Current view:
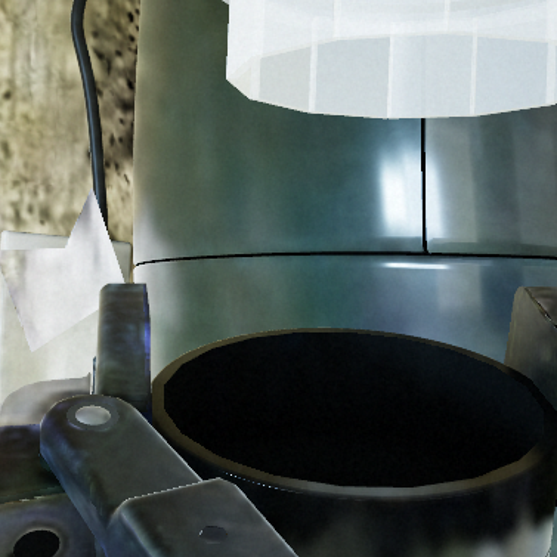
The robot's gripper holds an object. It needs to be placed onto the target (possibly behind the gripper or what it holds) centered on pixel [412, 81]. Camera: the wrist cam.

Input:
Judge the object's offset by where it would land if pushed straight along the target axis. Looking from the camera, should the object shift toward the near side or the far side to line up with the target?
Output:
Near side
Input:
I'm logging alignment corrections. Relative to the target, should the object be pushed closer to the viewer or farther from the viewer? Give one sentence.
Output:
It should be pushed closer to the viewer.
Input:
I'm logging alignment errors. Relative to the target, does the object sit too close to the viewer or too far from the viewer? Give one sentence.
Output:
It sits too far from the viewer.
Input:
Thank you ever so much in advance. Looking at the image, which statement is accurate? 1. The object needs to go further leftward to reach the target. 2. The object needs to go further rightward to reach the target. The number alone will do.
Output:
2
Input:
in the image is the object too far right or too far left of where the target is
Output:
too far left
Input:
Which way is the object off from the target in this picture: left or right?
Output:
left
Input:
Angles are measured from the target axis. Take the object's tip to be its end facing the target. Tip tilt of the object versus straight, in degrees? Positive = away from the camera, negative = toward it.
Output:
-21°
